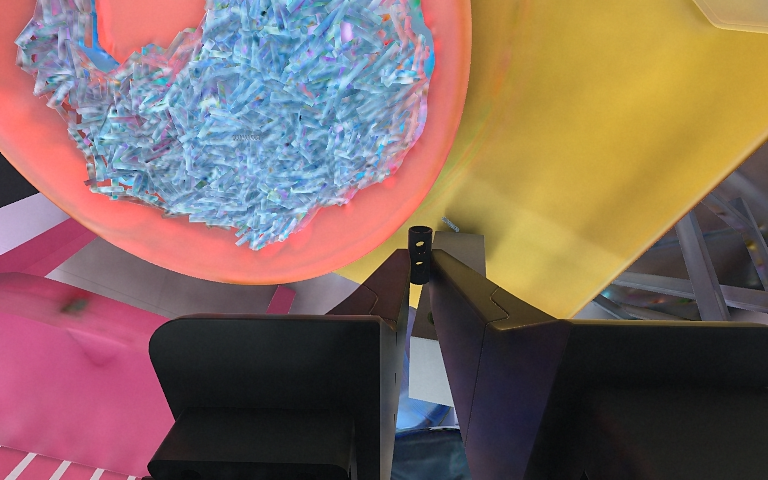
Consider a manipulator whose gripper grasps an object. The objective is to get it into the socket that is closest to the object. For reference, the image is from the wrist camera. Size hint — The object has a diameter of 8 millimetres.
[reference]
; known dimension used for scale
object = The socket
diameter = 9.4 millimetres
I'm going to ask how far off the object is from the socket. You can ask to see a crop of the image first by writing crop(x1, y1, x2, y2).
crop(340, 200, 510, 370)
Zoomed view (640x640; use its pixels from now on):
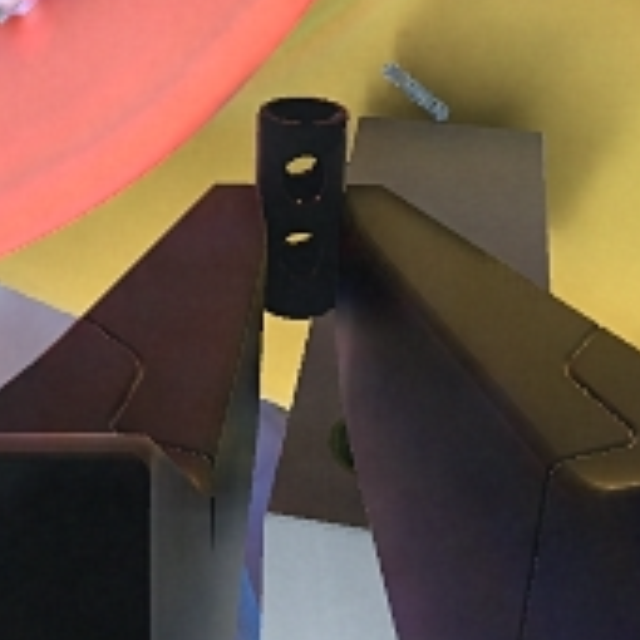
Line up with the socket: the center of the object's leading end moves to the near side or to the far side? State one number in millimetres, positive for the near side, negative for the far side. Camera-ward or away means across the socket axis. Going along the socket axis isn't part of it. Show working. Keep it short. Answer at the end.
Leading end at (294,302), socket at (381,444)
Gap along the axis ≈ 20.3 mm
Pushed straight in, it lands at (288,467)
Its miss has a component of 32.0 px to the near side
Scale that way ≈ 7.0 px/mm
Offset = 32.0 / 7.0 = 4.6 mm
Final answer: -4.6
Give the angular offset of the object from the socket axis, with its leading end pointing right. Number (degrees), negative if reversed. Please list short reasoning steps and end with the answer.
Leading end at (294,302)
10 mm back along its center line: (299,201)
If it were straight, that would be at (298,209)
The difference has a component of 0.0 px right
At about 11.46 px/mm, that's 0.0 / 11.46 = 0.0 mm
Its back end leans asin(0.0 / 10) = 0° that way
Final answer: 0
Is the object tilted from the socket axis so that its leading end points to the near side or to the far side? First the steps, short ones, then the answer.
If it were straight, the object would be seen about 54° from end-on
It's seen about 62° from end-on
Its back end leans 62 - 54 = 8° to the far side, so its leading end points to the near side
Final answer: Near side
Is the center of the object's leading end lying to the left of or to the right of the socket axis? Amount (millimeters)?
Left, 9.1 mm
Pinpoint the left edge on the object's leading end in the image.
(251,298)
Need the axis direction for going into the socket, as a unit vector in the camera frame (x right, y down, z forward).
[0.02, 0.87, 0.49]
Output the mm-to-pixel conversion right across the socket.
10.0
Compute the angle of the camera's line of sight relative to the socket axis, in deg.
48 degrees
